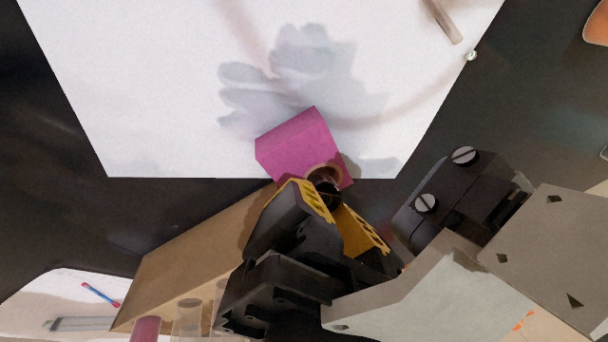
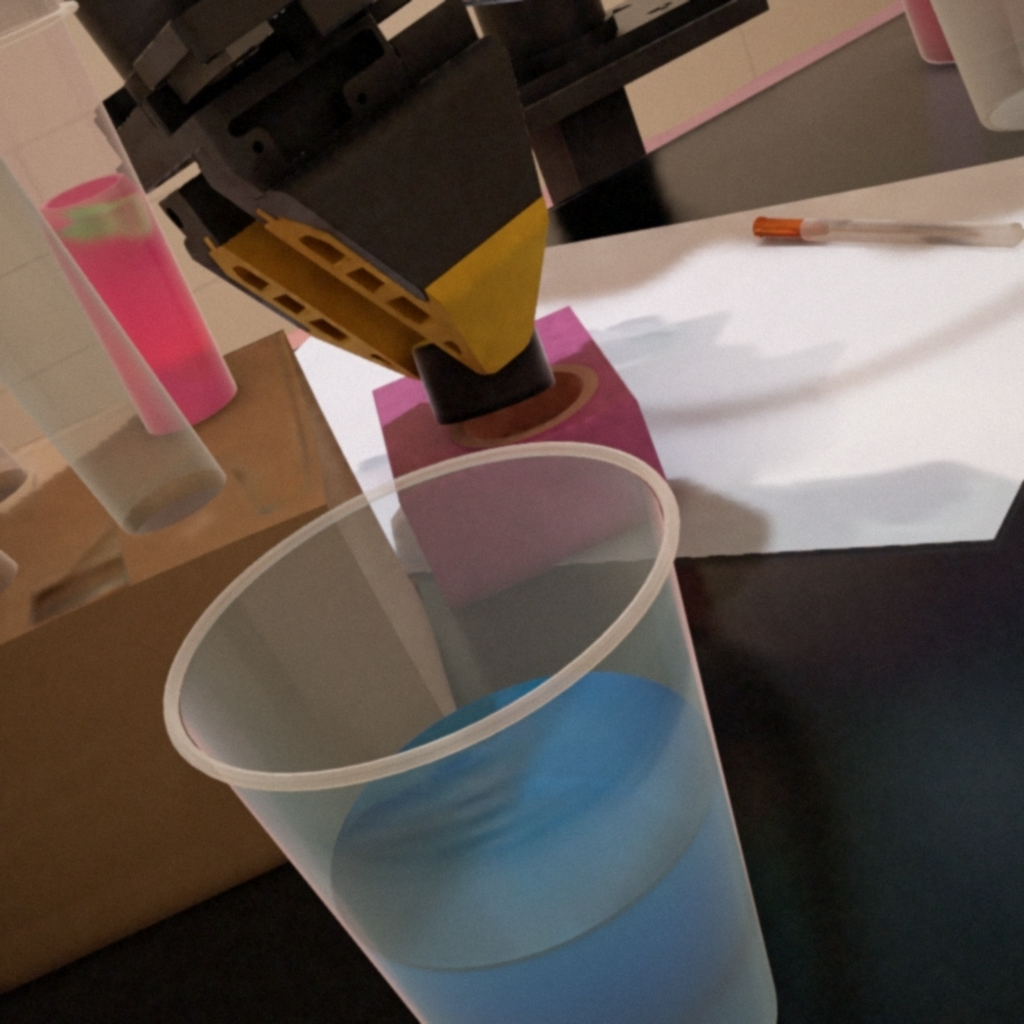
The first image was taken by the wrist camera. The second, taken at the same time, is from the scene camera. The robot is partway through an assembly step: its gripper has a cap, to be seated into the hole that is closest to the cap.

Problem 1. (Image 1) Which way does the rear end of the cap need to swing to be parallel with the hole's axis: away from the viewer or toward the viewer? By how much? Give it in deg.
16° away
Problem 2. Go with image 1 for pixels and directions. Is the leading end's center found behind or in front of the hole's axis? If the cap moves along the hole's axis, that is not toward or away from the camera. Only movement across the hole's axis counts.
behind
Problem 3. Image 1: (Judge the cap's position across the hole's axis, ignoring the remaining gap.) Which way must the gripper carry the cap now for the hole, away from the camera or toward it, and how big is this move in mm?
Toward the camera, 4.0 mm.
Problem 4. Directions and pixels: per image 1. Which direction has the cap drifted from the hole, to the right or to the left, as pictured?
It has drifted to the left.
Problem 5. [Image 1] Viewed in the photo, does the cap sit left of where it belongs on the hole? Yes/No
Yes
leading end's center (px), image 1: (319, 188)
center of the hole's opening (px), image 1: (322, 180)
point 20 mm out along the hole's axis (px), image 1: (329, 195)
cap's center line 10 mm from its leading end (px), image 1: (322, 194)
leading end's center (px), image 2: (496, 403)
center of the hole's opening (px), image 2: (523, 404)
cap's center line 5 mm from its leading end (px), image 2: (489, 383)
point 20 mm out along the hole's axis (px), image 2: (494, 334)
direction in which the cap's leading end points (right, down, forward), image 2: [0.33, 0.92, 0.19]
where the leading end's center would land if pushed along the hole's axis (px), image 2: (502, 418)
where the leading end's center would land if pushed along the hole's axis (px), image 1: (318, 185)
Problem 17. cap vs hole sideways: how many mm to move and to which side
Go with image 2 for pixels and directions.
6.0 mm, right
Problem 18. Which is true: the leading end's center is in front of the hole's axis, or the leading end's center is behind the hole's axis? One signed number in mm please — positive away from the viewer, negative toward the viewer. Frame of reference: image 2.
-3.4
